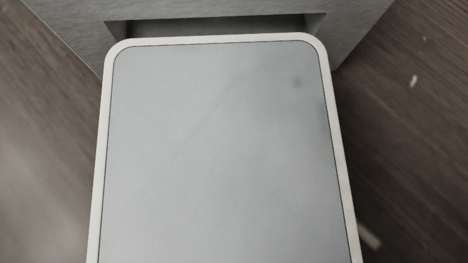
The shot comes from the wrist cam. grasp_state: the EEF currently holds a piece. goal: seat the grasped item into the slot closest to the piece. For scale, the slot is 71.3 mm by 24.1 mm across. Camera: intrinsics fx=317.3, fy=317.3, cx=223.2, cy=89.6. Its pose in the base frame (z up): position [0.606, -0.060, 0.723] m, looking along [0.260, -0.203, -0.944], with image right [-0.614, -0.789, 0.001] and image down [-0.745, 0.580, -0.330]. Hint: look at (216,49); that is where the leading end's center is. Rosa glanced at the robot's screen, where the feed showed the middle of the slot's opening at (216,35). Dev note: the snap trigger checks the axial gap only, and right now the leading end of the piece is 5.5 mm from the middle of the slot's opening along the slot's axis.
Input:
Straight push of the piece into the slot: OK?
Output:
Yes. It's lined up and straight, so guide it straight in.
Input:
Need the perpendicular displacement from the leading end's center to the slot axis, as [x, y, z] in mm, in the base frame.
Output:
[-0.2, -0.2, 0.3]
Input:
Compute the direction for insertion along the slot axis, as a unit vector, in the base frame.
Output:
[0.81, -0.58, 0.00]
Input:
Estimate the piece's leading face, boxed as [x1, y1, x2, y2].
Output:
[117, 30, 312, 65]
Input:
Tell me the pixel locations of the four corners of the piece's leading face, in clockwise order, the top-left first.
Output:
(117,37), (312,30), (297,59), (134,65)
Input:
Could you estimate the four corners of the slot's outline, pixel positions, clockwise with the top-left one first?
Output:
(102,21), (327,12), (308,47), (125,54)
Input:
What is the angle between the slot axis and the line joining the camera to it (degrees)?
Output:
61 degrees
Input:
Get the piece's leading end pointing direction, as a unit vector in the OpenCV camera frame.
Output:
[-0.04, -0.94, 0.34]
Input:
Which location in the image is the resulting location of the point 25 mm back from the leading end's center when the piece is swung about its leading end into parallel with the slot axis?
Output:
(219,119)
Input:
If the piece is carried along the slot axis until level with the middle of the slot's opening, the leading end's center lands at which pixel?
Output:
(215,35)
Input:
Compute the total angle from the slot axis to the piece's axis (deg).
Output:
1 degree
